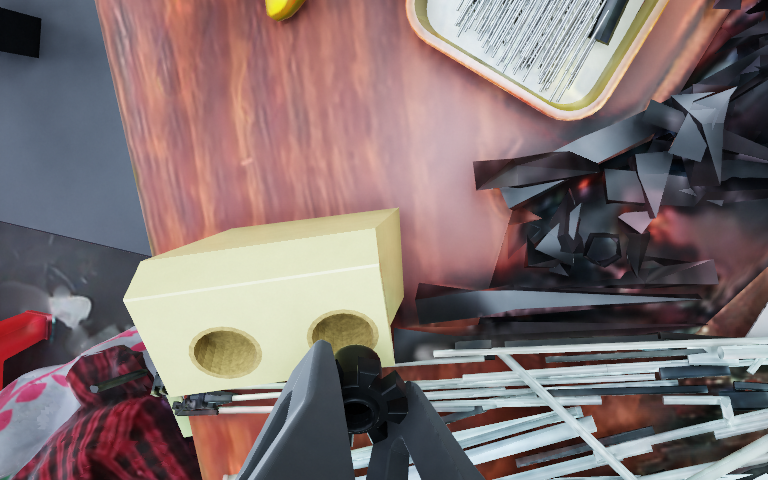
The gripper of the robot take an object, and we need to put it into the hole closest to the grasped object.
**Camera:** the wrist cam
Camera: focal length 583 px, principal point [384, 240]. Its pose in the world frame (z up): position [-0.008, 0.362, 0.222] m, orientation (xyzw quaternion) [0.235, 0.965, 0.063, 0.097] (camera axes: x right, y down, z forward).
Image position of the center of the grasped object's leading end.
[355, 361]
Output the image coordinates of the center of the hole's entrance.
[342, 336]
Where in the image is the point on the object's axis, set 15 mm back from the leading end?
[355, 402]
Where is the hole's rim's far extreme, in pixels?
[343, 359]
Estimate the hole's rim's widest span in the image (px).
62 px
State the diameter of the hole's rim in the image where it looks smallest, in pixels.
45 px
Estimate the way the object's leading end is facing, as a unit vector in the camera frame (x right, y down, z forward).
[-0.04, -0.49, 0.87]
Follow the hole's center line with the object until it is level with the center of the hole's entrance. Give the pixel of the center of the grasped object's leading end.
[354, 330]
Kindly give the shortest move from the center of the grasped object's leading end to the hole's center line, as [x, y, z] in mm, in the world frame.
[4.0, 0.3, -0.1]
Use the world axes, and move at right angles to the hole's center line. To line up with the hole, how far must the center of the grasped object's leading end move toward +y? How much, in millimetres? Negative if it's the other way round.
0.3
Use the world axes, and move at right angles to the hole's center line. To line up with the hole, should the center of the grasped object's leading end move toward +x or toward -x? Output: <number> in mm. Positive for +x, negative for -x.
4.0
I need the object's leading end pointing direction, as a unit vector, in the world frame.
[0.00, -0.39, -0.92]
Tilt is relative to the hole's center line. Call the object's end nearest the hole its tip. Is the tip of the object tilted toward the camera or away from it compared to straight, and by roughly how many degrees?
Away from the camera, 4°
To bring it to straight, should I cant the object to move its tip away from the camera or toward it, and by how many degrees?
Tip toward the camera, 4°
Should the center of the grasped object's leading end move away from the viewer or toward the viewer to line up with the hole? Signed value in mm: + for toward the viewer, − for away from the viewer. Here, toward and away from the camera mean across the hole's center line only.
-2.3
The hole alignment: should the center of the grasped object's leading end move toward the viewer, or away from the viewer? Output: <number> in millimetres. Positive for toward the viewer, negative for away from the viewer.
-2.3
